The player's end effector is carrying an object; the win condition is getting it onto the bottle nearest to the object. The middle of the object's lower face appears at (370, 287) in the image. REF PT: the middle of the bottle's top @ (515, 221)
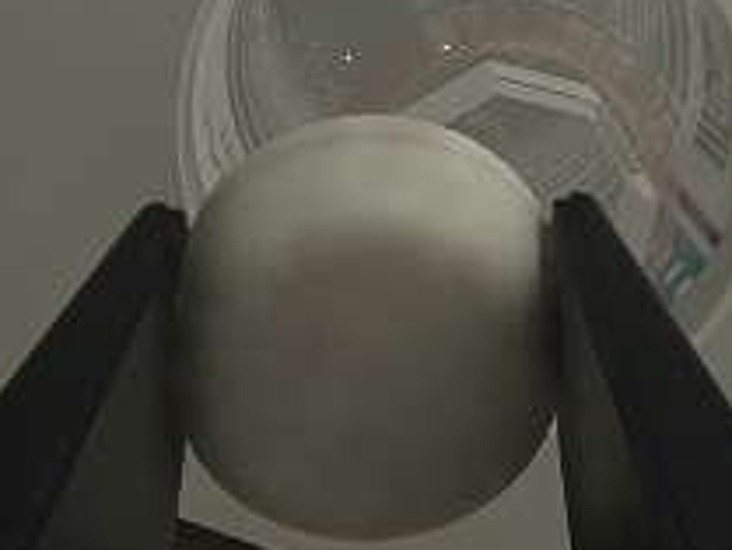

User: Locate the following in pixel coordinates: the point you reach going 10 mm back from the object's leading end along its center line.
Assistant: (368, 365)
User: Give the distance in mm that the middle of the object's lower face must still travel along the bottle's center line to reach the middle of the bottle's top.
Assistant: Hard to tell when looking along the axis: about 5 to 20 mm. A look from the side would settle it.
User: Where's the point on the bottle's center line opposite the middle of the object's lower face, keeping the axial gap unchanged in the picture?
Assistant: (522, 243)
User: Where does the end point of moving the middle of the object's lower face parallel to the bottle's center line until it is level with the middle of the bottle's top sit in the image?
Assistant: (371, 263)
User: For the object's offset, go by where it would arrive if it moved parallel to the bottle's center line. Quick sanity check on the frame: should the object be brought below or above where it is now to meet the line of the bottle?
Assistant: Above
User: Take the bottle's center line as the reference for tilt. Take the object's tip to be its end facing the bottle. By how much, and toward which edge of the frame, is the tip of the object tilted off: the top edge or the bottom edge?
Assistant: 17° toward the top edge
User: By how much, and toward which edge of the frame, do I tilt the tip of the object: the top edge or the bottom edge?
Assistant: 17° toward the bottom edge
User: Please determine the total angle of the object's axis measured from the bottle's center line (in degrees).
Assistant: 17°
